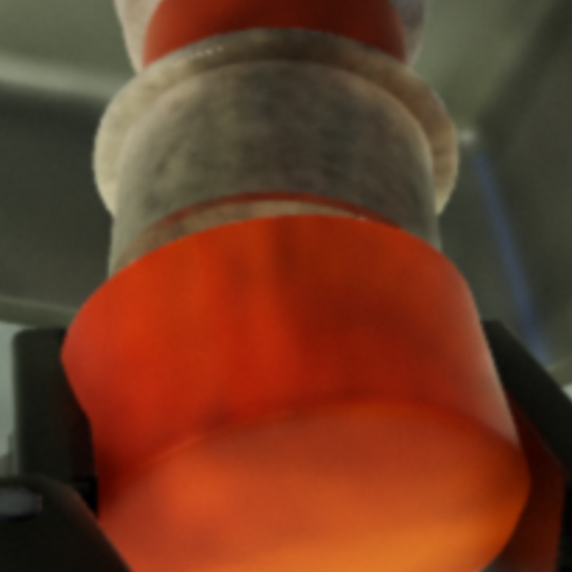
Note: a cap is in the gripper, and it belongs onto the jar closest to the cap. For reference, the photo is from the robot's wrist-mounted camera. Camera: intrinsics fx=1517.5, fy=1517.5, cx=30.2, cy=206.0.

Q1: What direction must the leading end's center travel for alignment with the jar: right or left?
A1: right
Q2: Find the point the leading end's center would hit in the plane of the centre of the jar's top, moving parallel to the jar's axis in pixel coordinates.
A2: (264, 256)
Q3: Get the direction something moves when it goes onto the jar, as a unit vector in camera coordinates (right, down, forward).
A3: [0.10, -0.73, 0.68]
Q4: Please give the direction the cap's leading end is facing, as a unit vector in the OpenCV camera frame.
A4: [-0.06, -0.74, 0.67]
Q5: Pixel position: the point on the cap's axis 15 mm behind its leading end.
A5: (290, 470)
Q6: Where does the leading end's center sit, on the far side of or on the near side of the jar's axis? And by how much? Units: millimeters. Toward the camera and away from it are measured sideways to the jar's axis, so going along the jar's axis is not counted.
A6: 8.9 mm to the near side
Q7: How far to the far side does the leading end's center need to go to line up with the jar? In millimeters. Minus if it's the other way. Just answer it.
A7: +8.9
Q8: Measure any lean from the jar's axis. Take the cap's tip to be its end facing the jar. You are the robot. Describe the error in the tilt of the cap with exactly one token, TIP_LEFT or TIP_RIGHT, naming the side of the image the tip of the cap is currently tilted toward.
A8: TIP_LEFT
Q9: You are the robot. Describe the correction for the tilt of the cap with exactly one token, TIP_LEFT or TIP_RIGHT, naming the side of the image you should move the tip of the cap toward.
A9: TIP_RIGHT
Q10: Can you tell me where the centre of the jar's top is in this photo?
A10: (273, 306)
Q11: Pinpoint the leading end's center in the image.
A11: (265, 348)
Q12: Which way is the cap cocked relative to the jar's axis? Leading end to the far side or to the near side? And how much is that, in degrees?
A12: 2° to the near side
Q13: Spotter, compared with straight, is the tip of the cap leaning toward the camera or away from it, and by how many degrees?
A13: Toward the camera, 2°
